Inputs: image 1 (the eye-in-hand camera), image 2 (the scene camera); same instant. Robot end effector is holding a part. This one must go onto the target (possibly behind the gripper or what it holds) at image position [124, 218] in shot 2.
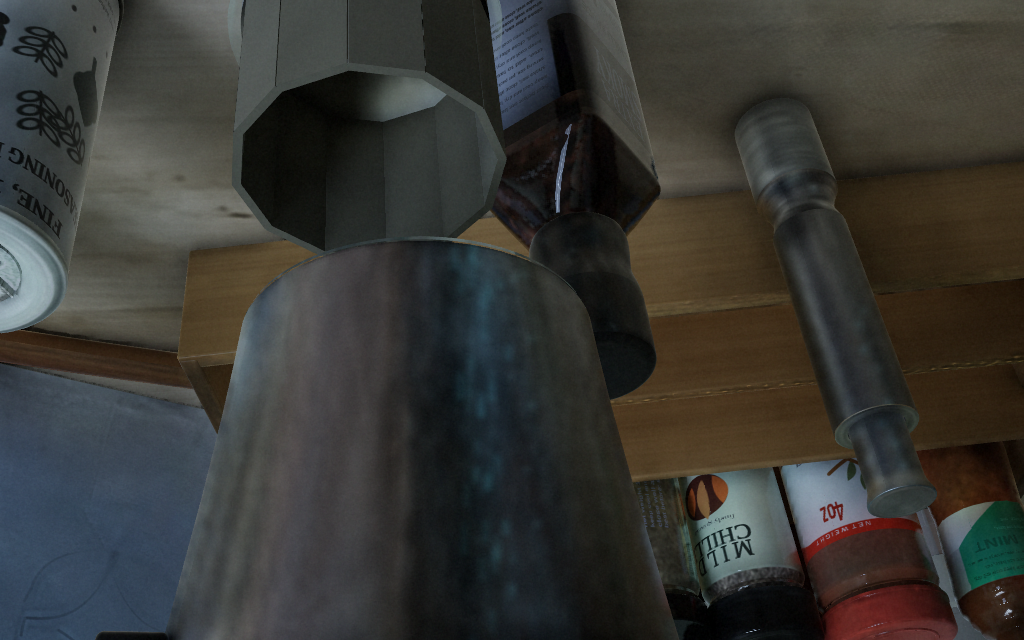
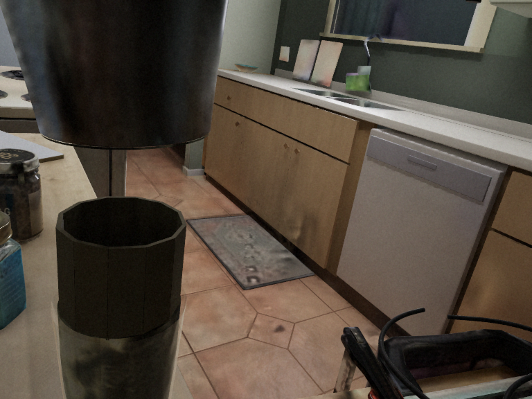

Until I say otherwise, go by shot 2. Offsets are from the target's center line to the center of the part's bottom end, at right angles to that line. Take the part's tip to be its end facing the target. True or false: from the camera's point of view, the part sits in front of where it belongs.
True
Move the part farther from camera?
Yes
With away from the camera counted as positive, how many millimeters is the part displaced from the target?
-6.1 mm
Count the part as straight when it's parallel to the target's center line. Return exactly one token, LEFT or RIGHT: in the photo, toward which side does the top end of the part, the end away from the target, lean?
LEFT
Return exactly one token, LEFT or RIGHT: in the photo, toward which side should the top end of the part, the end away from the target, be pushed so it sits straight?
RIGHT
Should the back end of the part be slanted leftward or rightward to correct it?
It should be slanted rightward.
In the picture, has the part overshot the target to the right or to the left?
It has overshot to the right.
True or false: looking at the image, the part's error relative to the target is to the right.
True
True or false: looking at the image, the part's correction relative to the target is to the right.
False
